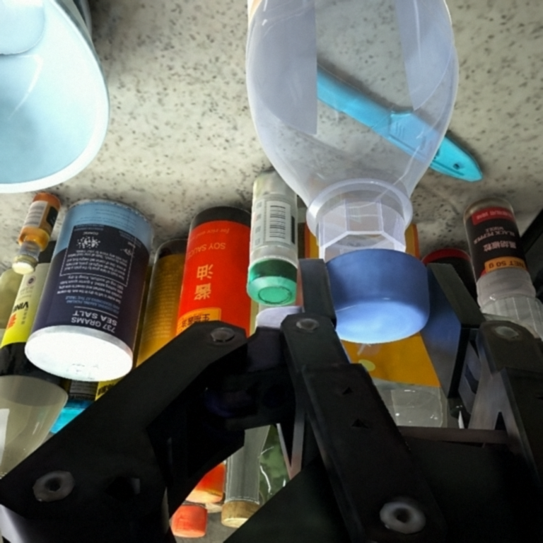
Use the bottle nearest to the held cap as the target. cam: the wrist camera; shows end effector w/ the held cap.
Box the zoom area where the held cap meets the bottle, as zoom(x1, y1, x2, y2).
zoom(270, 180, 450, 360)
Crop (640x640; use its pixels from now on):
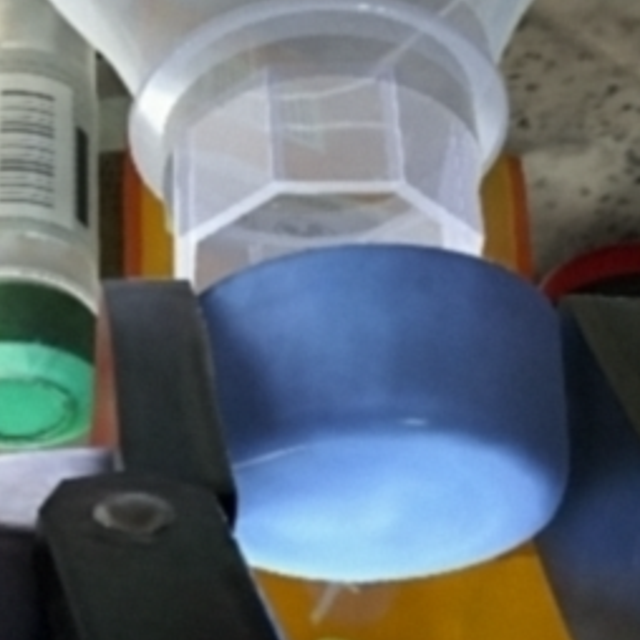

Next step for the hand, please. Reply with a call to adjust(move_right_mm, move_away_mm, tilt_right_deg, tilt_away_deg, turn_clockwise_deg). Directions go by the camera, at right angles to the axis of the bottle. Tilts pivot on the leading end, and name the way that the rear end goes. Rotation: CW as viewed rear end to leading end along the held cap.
adjust(-2.4, -1.9, 1, -5, 0)
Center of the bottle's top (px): (325, 275)
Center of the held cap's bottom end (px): (360, 343)
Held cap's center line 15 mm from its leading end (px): (370, 508)
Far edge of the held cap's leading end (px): (366, 431)
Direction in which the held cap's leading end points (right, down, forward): [0.03, -0.87, 0.50]
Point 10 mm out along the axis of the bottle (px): (333, 374)
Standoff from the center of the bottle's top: 5.8 mm
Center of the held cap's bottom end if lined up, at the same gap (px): (330, 332)
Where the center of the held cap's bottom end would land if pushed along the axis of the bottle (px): (355, 286)
